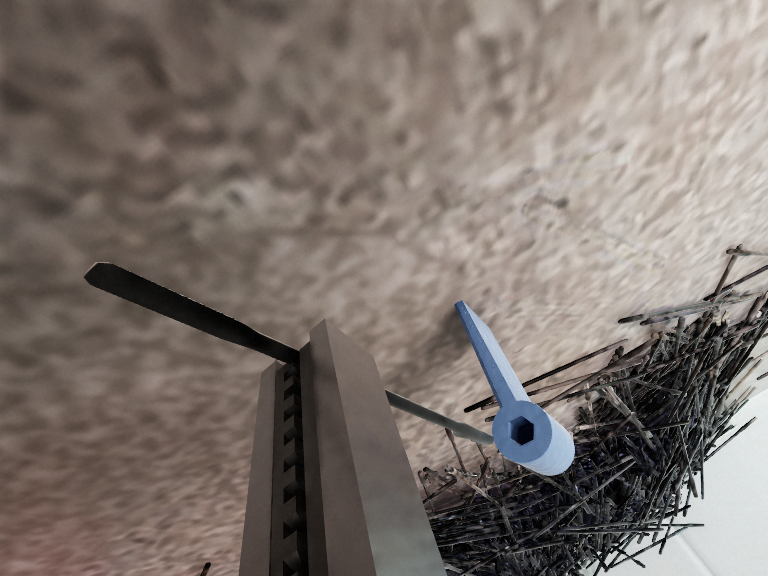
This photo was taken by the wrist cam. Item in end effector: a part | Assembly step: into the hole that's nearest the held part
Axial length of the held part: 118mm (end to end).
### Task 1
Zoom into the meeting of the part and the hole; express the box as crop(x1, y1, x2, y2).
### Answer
crop(420, 360, 560, 500)
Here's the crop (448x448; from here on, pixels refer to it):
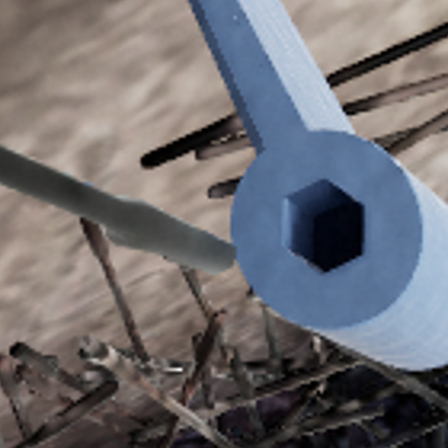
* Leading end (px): (223, 259)
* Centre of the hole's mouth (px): (322, 225)
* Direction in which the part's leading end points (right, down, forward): [0.55, 0.42, 0.72]
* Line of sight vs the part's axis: 22°
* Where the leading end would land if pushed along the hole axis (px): (271, 283)
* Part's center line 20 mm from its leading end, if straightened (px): (140, 217)

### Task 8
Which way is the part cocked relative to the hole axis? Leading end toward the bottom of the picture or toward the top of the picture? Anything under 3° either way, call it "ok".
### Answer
ok

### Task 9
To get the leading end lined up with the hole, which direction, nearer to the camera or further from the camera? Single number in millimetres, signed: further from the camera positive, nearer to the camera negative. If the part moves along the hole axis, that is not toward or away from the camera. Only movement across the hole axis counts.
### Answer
-2.2

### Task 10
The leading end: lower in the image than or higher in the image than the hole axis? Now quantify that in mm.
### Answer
7.8 mm lower

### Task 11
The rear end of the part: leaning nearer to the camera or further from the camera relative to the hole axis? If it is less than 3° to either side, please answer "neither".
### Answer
neither
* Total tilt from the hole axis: 1°
